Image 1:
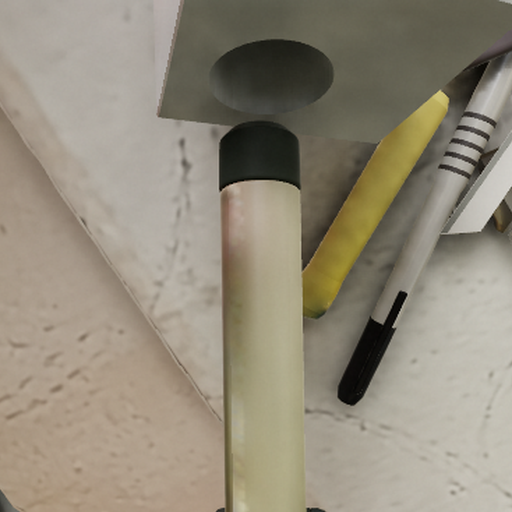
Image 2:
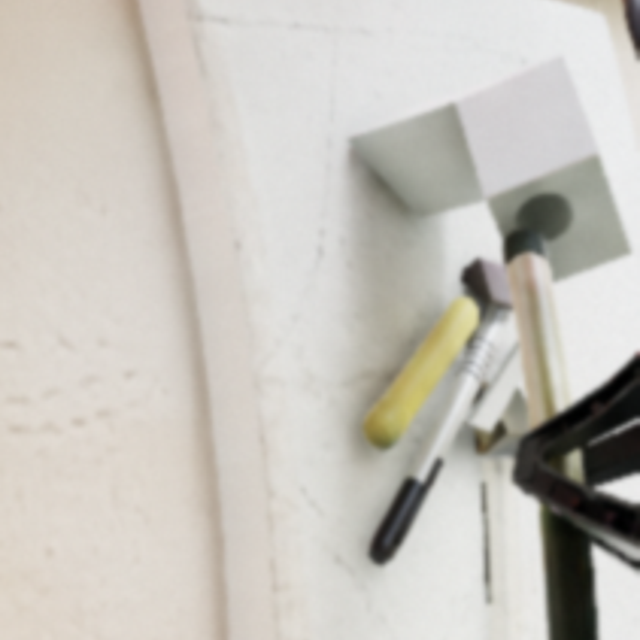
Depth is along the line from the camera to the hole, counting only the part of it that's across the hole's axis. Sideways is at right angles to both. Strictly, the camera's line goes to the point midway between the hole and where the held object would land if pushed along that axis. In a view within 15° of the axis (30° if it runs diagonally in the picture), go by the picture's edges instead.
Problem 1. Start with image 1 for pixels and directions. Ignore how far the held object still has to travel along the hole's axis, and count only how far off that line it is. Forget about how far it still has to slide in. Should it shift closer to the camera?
Yes
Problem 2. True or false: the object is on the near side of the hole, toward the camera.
False
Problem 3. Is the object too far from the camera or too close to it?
Too far from the camera, by 9.3 mm.
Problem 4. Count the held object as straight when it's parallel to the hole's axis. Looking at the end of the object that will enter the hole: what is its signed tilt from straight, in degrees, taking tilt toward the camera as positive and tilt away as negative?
3°
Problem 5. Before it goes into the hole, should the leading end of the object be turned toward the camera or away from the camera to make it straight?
away
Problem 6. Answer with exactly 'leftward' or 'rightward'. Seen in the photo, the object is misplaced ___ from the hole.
leftward
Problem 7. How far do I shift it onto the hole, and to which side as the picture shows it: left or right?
2.5 mm to the right
